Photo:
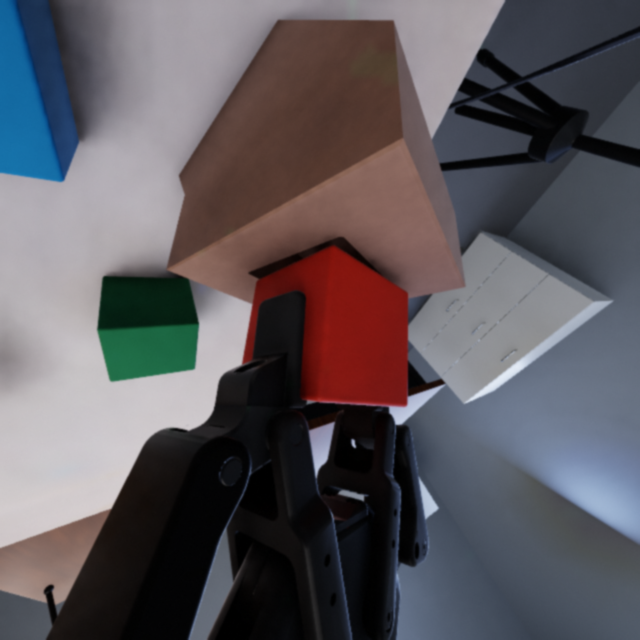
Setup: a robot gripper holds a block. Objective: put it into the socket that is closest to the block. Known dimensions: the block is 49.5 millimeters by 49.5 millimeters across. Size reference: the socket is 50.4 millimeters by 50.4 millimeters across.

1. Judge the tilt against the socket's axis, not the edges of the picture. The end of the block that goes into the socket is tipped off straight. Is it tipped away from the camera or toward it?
toward
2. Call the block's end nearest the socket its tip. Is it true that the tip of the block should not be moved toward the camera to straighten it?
Yes
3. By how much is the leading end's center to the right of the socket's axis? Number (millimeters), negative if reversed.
3.4
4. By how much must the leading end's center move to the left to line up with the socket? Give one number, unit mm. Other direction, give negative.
3.4
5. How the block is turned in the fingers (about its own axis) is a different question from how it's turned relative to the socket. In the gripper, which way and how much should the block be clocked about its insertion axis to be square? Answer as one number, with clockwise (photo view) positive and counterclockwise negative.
8°
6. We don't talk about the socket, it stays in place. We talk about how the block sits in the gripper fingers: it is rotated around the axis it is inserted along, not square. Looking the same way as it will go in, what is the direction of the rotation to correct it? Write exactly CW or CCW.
CW
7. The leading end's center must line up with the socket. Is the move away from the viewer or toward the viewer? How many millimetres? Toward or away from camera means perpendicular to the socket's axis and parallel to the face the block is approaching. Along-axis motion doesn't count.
3.7 mm away
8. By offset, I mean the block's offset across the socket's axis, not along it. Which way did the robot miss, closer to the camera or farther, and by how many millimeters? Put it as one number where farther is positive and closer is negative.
-3.7 mm
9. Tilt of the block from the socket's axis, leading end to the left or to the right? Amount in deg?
3 degrees right
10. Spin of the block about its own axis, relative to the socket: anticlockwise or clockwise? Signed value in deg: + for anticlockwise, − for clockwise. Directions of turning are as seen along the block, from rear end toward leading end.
10
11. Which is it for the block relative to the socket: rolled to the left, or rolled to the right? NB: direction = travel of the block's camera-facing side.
Left
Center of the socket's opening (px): [324, 281]
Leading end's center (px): [331, 285]
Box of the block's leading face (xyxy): [255, 242, 409, 309]
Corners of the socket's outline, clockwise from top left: [246, 272], [342, 235], [395, 288], [314, 307]
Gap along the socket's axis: 3.9 mm
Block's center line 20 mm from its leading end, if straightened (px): [330, 327]
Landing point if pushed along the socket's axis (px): [331, 277]
